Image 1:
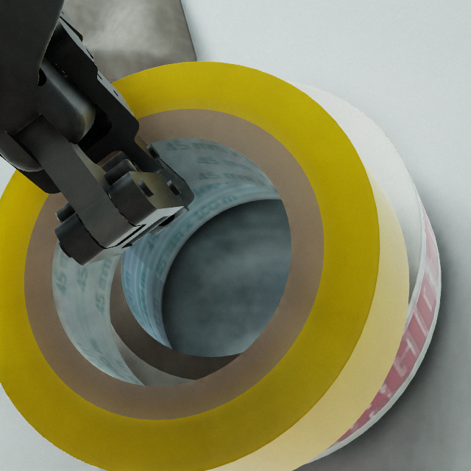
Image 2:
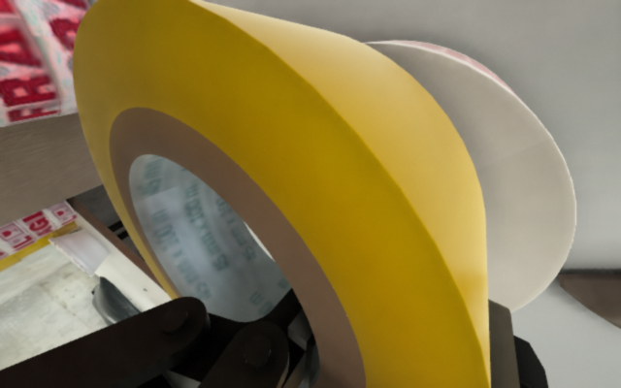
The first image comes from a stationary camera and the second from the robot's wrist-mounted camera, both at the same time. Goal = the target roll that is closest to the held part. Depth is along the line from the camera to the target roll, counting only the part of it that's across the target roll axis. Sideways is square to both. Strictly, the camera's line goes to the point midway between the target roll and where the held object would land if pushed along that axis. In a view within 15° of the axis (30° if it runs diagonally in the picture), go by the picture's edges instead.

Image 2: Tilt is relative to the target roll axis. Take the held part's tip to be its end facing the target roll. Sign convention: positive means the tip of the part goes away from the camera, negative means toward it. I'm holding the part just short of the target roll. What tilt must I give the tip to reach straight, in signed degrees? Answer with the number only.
-2
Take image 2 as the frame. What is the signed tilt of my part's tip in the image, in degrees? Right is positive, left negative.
7°
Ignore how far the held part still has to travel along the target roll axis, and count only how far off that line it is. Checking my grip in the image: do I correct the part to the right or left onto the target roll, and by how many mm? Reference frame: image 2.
Right, 22.6 mm
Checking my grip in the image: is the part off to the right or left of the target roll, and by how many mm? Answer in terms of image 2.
Left, 22.6 mm
